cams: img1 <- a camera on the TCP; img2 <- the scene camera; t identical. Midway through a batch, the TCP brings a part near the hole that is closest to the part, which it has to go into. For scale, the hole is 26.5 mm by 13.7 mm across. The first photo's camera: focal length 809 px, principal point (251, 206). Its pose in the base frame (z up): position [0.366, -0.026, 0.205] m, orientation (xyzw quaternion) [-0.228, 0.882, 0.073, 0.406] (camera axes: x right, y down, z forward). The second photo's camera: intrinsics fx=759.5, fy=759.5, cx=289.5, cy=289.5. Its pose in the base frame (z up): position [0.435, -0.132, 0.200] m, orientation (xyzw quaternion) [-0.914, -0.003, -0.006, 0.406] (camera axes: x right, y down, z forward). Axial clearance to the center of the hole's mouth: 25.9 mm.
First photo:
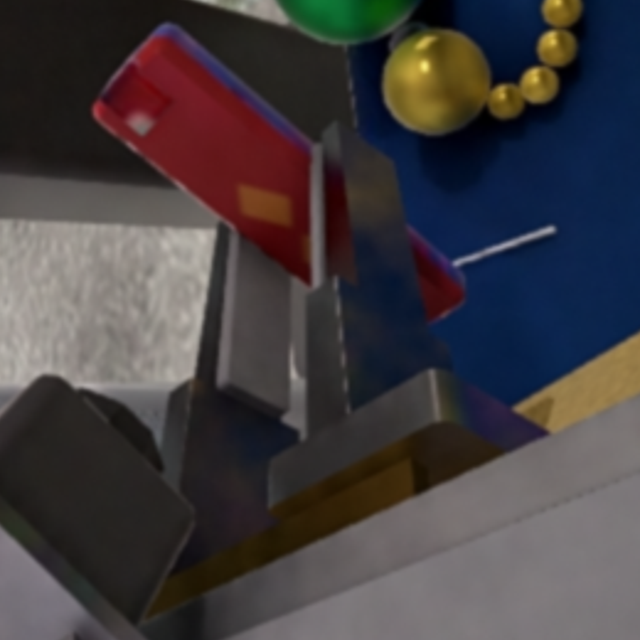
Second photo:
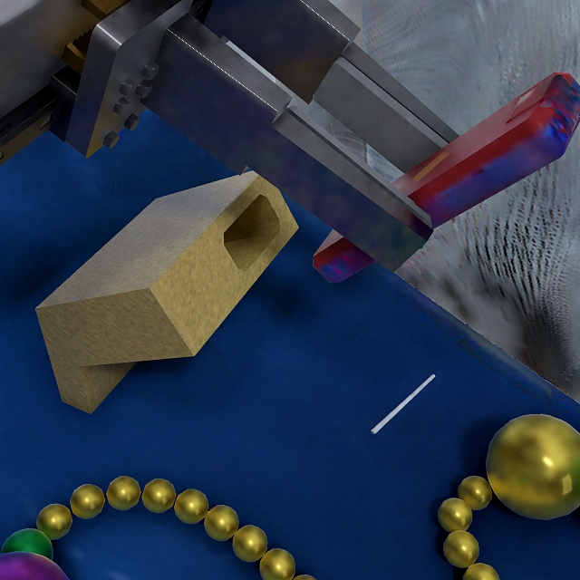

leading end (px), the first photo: (427, 316)
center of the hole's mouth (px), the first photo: (499, 441)
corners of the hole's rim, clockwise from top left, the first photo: (460, 447), (556, 391), (545, 433), (443, 489)
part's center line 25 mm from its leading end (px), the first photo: (342, 244)
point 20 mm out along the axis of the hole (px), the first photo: (427, 367)
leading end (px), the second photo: (336, 251)
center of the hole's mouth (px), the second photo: (253, 232)
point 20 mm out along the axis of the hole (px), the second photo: (305, 220)
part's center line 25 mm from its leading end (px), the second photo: (392, 216)
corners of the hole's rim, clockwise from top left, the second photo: (263, 190), (283, 227), (242, 276), (219, 237)
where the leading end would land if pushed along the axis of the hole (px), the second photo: (267, 263)
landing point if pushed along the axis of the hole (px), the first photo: (515, 407)

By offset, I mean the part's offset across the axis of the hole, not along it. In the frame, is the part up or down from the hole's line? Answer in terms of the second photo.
It's down from the line in the frame.

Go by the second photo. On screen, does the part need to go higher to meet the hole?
Yes

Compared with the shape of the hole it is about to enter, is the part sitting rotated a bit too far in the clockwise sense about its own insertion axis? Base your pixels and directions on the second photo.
No

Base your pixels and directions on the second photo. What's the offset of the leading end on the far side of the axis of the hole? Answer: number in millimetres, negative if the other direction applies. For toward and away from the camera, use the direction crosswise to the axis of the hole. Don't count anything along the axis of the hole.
3.6

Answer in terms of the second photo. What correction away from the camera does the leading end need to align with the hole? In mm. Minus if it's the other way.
-3.6

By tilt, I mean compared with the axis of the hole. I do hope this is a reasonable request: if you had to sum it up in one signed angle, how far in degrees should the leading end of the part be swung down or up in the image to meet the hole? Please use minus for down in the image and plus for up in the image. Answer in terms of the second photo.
+15°

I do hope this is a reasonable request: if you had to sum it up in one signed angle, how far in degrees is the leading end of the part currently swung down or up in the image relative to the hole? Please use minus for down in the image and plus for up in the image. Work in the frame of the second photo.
-15°

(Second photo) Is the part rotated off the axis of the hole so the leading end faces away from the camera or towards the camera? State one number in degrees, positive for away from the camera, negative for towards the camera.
14

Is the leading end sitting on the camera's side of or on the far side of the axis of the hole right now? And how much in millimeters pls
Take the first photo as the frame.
8.2 mm to the far side

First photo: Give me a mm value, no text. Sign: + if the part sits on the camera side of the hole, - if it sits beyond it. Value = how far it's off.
-8.2

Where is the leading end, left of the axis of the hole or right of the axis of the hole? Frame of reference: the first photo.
right

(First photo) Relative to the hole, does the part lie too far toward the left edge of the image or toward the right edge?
It lies too far toward the right edge.

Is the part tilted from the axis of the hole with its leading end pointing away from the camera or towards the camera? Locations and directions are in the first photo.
away
